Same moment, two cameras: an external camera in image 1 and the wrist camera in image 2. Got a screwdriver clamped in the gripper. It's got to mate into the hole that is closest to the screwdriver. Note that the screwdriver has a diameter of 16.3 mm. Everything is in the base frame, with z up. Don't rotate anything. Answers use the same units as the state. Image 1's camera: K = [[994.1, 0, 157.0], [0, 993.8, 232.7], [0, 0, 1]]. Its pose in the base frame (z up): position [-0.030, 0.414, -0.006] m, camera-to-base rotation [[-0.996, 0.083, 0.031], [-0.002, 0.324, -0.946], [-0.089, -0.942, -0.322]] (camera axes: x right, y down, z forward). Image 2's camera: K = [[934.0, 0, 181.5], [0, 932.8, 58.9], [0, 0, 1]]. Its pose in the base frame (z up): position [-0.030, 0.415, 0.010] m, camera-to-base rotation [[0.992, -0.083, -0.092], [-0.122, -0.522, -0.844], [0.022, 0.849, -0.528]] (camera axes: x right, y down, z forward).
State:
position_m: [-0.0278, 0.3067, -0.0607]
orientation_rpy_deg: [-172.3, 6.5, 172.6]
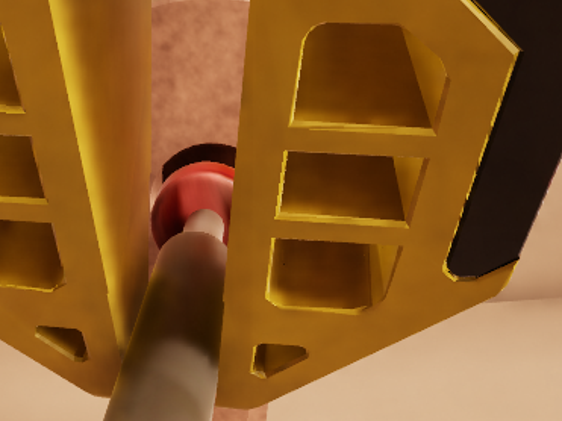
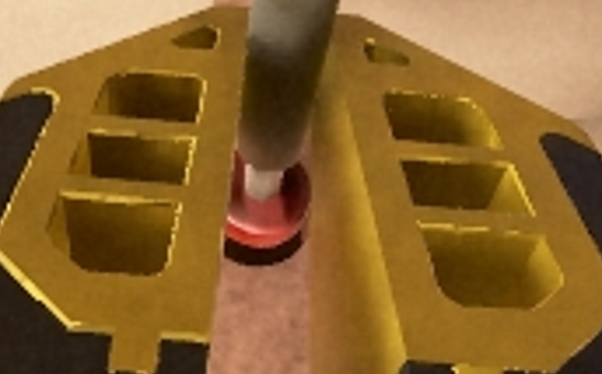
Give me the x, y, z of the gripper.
[-0.0278, 0.3067, -0.0607]
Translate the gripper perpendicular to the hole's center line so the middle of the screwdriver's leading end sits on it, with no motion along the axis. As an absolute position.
[-0.0280, 0.3067, -0.0611]
